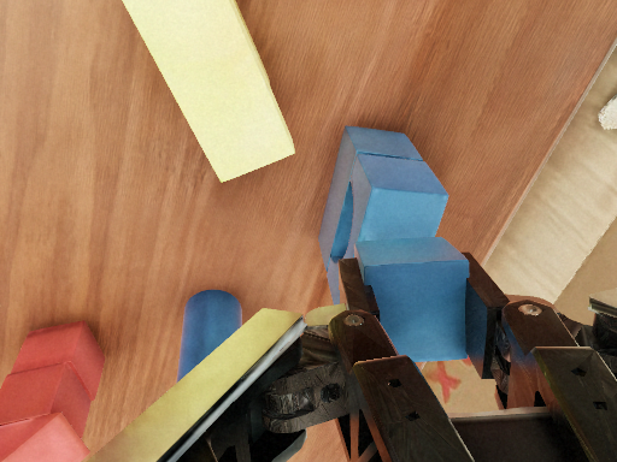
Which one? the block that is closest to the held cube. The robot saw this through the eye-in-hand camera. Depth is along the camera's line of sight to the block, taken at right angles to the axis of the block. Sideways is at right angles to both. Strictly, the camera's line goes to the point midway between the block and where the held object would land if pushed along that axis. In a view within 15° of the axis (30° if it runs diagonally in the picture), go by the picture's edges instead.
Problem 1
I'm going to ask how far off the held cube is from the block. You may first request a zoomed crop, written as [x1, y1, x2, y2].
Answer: [210, 60, 560, 410]
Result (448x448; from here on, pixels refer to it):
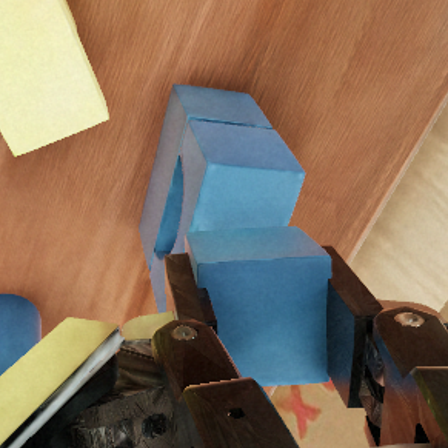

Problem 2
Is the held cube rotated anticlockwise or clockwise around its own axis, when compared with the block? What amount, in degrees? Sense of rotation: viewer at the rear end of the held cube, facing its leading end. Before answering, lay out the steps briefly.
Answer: Across its leading end, its midline runs from (185, 287) to (297, 280)
Matched to the block, that would run from (186, 275) to (296, 291)
So it's rolled about 12° anticlockwise
So: 12° anticlockwise

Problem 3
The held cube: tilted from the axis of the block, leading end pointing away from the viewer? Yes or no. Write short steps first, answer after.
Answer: If it were straight, the held cube would be seen about 41° from end-on
It's seen about 21° from end-on
Its rear end leans 41 - 21 = 20° toward the viewer, so its leading end points away from the viewer
So: Yes

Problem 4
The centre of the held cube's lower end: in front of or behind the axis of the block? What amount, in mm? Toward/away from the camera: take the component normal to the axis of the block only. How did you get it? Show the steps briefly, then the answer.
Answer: Leading end at (241, 283), block at (230, 257)
Gap along the axis ≈ 25.7 mm
Pushed straight on, it lands at (218, 229)
Its miss has a component of 30.4 px toward the viewer
Scale that way ≈ 2.72 px/mm
Offset = 30.4 / 2.72 = 11.2 mm
So: 11.2 mm in front
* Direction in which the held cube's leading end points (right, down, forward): [-0.02, -0.22, 0.98]
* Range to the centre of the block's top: 20.6 cm
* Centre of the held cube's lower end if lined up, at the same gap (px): (254, 313)
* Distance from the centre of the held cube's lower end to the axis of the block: 11.2 mm
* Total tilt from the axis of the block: 21°
